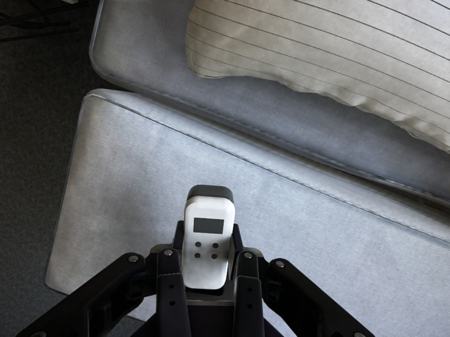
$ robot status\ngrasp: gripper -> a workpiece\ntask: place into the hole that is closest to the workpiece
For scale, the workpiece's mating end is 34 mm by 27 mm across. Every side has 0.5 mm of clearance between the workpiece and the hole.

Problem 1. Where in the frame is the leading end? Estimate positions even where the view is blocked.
[204, 276]

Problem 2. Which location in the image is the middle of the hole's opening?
[204, 278]

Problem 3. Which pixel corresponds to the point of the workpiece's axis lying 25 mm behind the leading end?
[206, 253]

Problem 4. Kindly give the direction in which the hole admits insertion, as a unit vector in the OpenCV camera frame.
[-0.10, 0.88, 0.46]

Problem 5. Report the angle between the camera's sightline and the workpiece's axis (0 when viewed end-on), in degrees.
42

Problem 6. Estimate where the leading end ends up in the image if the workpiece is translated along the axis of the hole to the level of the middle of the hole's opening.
[203, 281]

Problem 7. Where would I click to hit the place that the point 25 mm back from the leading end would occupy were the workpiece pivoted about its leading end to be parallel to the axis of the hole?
[206, 255]

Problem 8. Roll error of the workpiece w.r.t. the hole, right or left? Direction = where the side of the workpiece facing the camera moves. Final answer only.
Right

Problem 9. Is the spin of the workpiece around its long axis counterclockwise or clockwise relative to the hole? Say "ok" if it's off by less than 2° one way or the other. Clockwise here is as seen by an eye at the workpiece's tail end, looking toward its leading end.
Counterclockwise

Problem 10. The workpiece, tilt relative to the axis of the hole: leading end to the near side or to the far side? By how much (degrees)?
5° to the near side

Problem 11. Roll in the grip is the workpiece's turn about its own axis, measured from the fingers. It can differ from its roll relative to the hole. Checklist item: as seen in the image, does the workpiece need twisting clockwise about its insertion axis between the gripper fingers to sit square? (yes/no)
No
